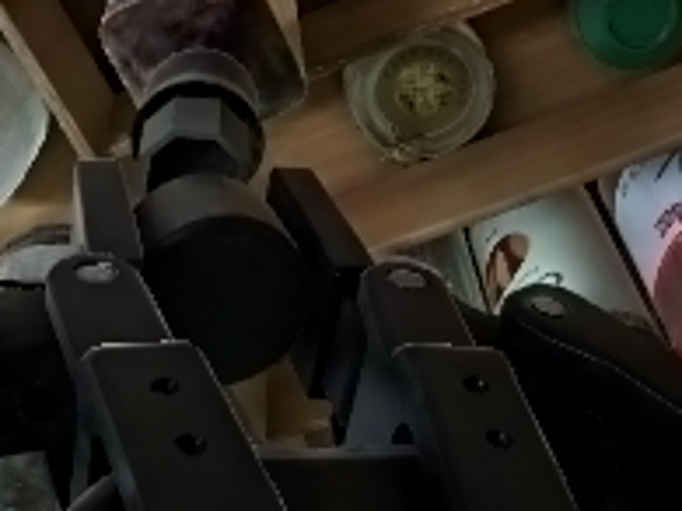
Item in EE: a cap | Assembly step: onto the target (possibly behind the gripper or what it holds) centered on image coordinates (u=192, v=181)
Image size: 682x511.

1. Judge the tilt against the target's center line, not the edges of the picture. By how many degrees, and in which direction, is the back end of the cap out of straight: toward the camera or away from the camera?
10.7°, toward the camera
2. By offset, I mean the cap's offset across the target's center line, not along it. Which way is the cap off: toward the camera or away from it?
Toward the camera, 5 mm.
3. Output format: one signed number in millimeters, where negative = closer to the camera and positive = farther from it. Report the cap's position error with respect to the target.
-5
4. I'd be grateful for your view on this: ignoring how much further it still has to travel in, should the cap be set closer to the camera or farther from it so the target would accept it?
farther
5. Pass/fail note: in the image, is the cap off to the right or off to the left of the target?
Off to the right
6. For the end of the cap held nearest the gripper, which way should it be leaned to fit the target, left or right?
left
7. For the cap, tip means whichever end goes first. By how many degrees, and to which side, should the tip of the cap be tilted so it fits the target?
12.0° to the right
